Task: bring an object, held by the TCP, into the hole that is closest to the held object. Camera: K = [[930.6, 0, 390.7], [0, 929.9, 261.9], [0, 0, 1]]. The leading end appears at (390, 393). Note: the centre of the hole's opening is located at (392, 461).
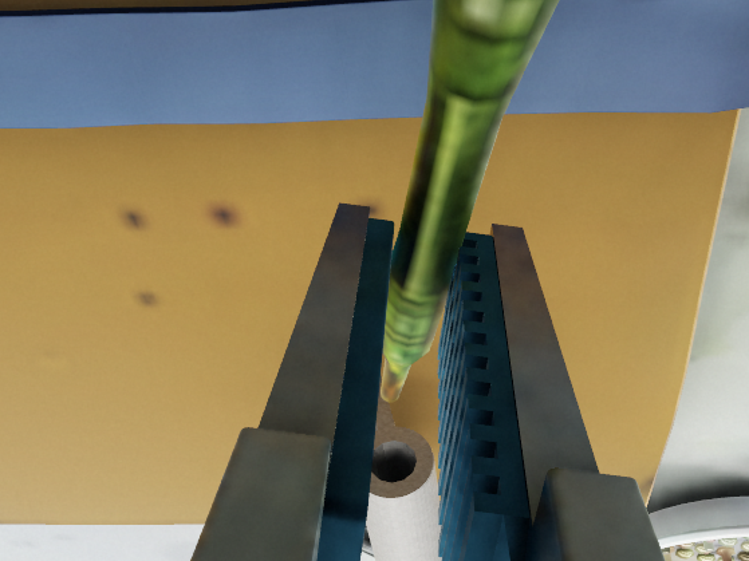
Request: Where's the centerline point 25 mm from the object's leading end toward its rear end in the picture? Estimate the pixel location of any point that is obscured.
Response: (405, 335)
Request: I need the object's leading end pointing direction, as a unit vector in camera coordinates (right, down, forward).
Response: [-0.08, 0.45, 0.89]
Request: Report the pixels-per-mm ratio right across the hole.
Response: 5.3
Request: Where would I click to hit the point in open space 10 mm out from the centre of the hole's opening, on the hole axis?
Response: (387, 432)
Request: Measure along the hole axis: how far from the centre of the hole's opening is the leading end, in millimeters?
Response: 29.5 mm
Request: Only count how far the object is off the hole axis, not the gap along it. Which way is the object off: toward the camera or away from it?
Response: Toward the camera, 5.1 mm.
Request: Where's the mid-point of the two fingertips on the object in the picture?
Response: (420, 283)
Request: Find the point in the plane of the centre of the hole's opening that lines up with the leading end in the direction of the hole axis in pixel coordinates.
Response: (406, 483)
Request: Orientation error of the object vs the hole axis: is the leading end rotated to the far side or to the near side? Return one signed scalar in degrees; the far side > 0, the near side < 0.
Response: 17
